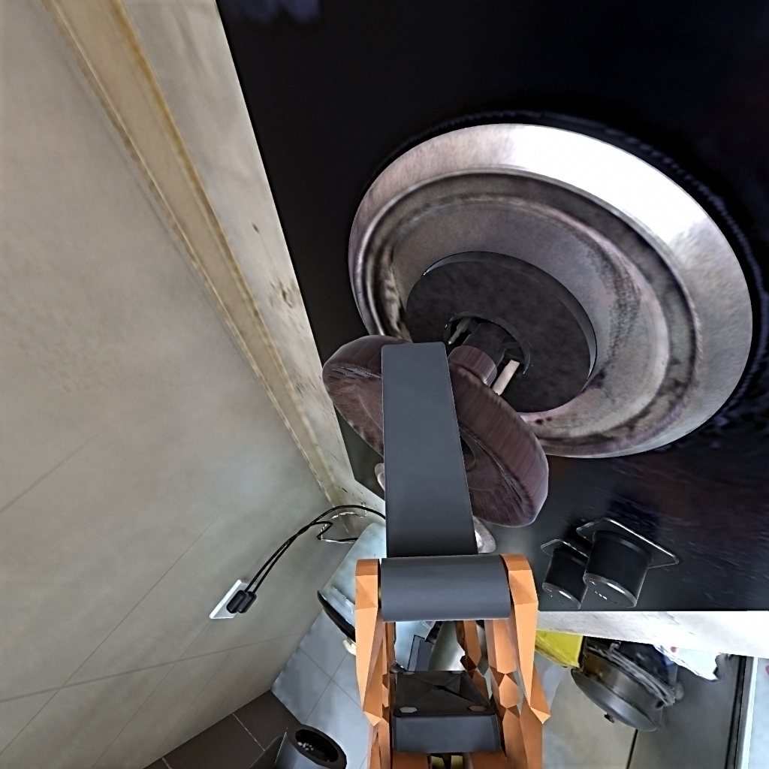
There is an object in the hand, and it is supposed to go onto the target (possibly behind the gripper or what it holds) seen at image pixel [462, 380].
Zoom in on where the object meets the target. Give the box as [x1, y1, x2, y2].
[310, 240, 620, 550]
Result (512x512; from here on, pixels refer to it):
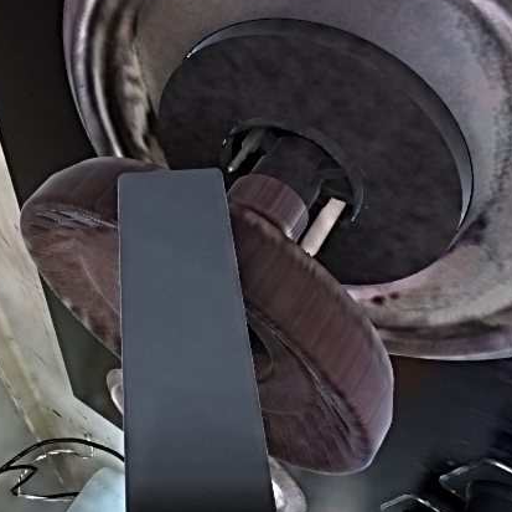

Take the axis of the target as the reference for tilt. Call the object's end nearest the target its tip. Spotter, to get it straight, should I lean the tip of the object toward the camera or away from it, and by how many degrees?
Away from the camera, 4°

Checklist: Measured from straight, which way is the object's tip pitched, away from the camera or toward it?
The tip is pitched 4° toward the camera.

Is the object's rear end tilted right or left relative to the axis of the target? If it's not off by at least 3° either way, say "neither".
neither

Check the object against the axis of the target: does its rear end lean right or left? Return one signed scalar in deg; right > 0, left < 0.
-1

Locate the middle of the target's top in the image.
(251, 231)

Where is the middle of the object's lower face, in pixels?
(205, 298)

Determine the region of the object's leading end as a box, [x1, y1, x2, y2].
[62, 155, 395, 418]

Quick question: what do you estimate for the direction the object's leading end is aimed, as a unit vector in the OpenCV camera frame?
[0.60, -0.71, 0.37]

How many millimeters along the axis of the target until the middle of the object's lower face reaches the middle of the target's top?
30.1 mm

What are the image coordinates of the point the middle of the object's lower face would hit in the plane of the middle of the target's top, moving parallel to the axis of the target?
(251, 232)
